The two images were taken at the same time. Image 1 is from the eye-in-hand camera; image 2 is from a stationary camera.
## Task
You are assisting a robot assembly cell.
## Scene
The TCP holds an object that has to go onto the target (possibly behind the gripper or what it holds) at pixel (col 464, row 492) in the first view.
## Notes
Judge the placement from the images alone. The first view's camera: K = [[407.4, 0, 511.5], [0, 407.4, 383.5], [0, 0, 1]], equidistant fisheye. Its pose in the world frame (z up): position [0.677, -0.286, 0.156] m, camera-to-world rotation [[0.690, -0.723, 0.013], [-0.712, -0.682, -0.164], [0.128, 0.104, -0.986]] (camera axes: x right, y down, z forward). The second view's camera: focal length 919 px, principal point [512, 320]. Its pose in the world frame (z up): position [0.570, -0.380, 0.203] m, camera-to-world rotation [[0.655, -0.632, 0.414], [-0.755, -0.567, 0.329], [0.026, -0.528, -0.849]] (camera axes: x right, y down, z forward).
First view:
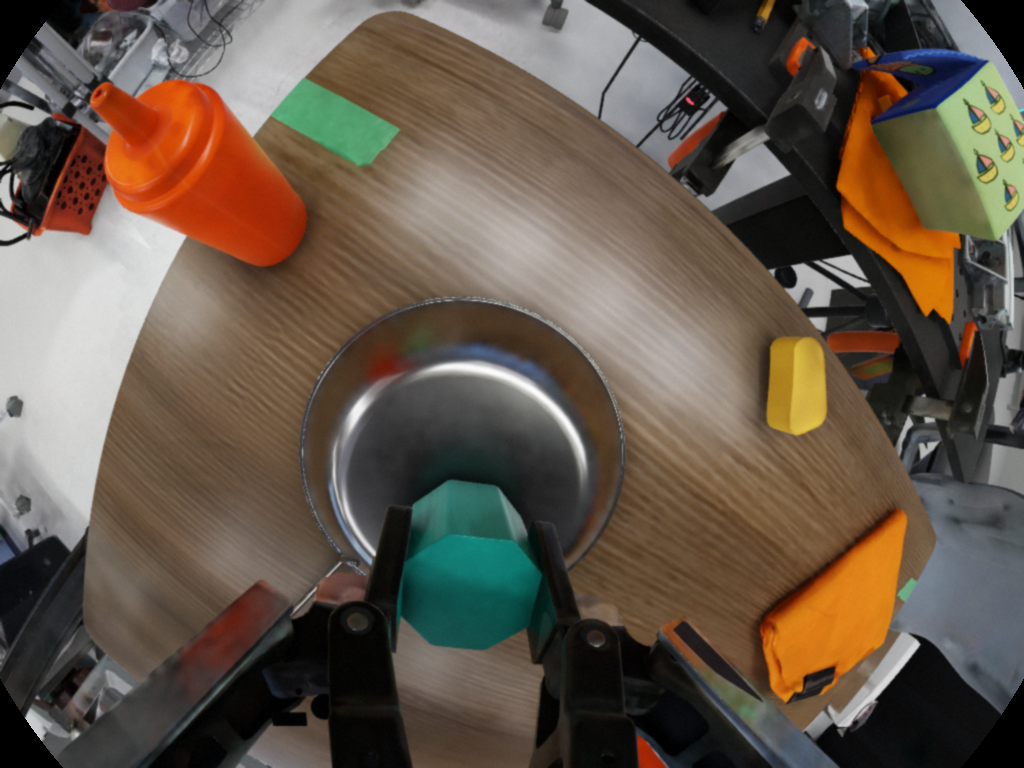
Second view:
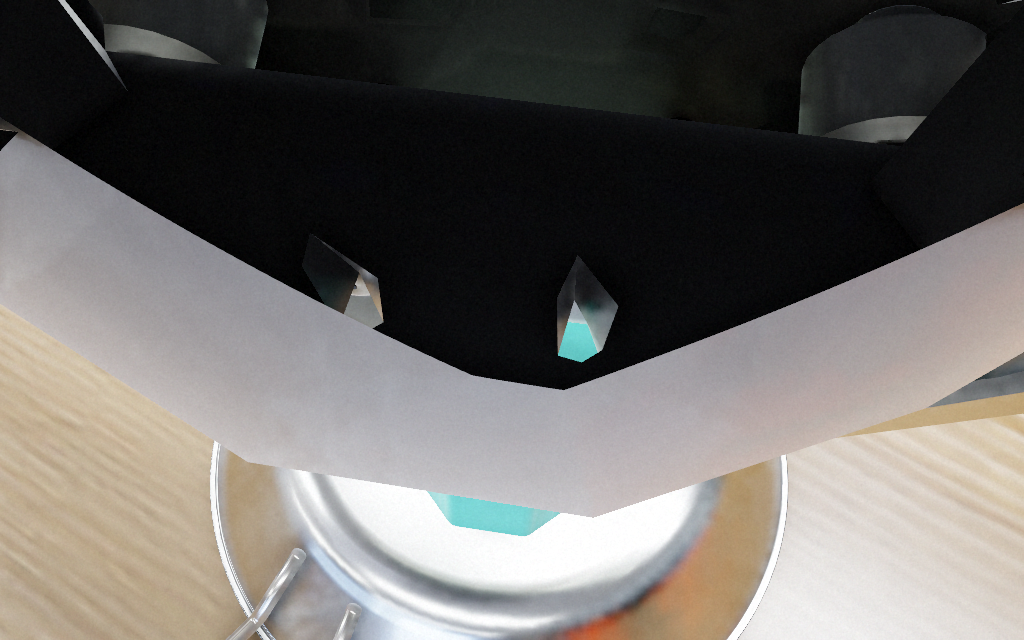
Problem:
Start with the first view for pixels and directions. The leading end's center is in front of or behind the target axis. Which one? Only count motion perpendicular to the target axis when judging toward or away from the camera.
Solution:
behind
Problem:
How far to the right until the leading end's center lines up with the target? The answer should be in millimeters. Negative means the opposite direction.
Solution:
0.6
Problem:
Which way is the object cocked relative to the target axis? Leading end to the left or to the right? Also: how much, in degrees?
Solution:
0.8° left
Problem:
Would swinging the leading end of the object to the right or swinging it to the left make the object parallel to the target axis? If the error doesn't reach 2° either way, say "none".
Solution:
none
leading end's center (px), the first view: [464, 531]
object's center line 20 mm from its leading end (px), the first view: [467, 559]
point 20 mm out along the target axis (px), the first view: [465, 516]
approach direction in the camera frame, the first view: [-0.13, -0.10, 0.99]
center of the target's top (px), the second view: [504, 394]
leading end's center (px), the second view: [505, 446]
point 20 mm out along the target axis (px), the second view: [506, 348]
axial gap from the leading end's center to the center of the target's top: 3.0 mm
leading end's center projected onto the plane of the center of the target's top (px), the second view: [505, 452]
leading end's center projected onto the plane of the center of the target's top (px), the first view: [464, 527]
